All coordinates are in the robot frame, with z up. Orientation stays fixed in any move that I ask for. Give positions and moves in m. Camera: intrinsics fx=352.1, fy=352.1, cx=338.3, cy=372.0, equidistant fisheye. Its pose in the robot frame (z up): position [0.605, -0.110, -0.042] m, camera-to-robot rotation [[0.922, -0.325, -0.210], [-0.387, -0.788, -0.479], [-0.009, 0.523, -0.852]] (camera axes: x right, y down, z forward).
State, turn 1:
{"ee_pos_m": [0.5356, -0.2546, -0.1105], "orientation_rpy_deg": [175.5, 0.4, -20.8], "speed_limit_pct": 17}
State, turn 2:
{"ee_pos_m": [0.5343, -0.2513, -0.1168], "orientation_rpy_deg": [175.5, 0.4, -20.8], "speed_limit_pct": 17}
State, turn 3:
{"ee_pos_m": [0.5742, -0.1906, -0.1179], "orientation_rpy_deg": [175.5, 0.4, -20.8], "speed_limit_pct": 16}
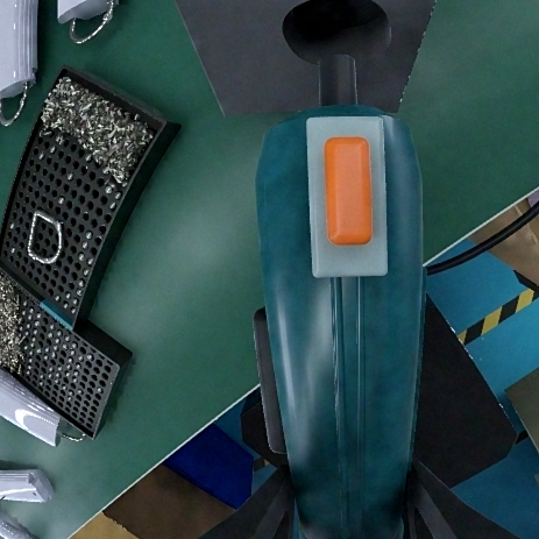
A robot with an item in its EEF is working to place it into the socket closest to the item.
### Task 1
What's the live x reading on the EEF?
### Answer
0.5742
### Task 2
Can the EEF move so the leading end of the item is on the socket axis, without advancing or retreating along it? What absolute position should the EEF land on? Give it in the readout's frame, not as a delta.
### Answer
[0.5748, -0.1900, -0.1164]
